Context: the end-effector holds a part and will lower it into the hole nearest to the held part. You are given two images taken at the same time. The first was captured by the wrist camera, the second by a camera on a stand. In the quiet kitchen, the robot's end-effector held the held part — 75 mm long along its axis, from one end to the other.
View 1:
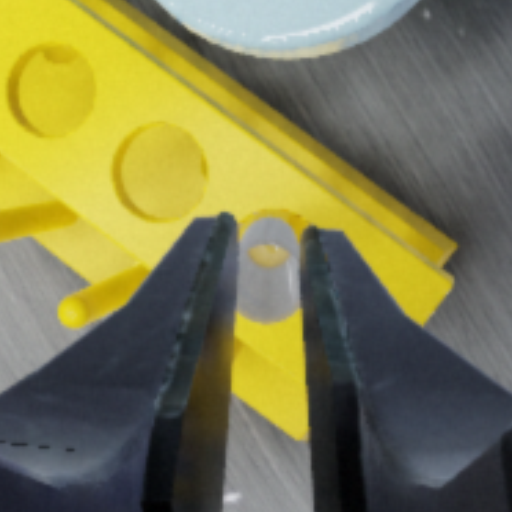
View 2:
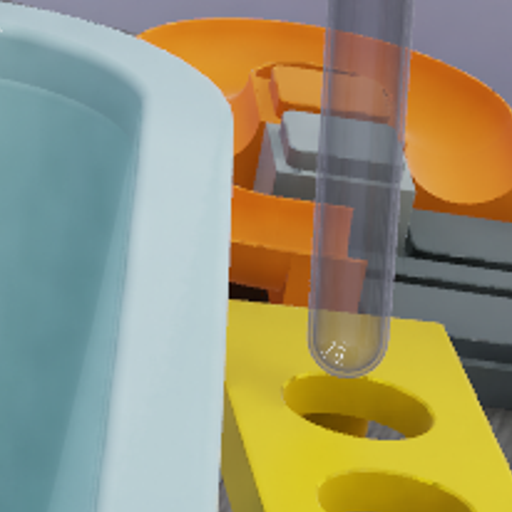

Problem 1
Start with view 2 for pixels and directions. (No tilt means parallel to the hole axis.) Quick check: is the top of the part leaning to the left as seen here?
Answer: Yes.
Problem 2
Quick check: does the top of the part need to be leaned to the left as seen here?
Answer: No.
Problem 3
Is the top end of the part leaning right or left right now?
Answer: Left
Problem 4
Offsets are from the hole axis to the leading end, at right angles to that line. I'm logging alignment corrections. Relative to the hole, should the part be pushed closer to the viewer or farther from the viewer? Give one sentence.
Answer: It should be pushed farther from the viewer.
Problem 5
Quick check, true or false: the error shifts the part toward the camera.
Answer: True
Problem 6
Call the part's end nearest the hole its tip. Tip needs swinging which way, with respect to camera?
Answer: Away from the camera.
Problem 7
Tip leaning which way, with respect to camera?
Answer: Toward the camera.
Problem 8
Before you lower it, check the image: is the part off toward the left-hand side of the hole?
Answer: Yes
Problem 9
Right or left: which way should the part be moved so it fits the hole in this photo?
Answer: right
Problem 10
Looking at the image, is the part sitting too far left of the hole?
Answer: Yes
